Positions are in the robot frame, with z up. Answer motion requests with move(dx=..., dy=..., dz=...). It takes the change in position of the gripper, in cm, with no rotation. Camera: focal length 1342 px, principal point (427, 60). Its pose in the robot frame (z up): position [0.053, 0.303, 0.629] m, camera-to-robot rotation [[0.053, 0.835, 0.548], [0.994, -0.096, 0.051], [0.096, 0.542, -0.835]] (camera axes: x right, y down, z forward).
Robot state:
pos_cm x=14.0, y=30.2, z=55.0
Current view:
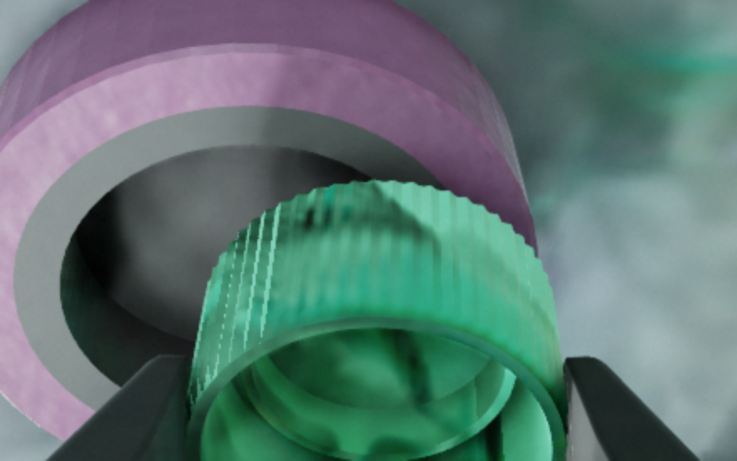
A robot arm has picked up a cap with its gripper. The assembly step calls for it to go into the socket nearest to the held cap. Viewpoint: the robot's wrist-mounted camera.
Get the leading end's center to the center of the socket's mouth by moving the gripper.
move(dx=-0.1, dy=-1.2, dz=-0.3)
